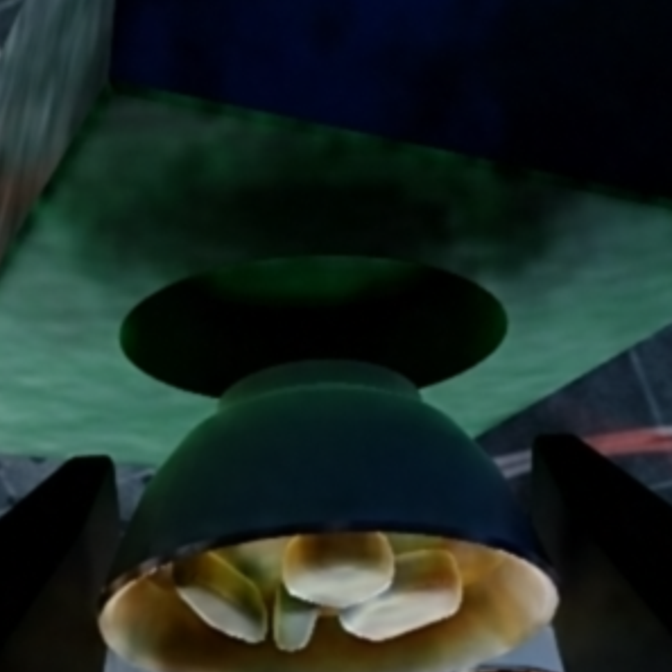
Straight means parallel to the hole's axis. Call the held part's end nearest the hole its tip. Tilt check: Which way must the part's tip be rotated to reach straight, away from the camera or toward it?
The tip must be rotated 8° toward the camera.
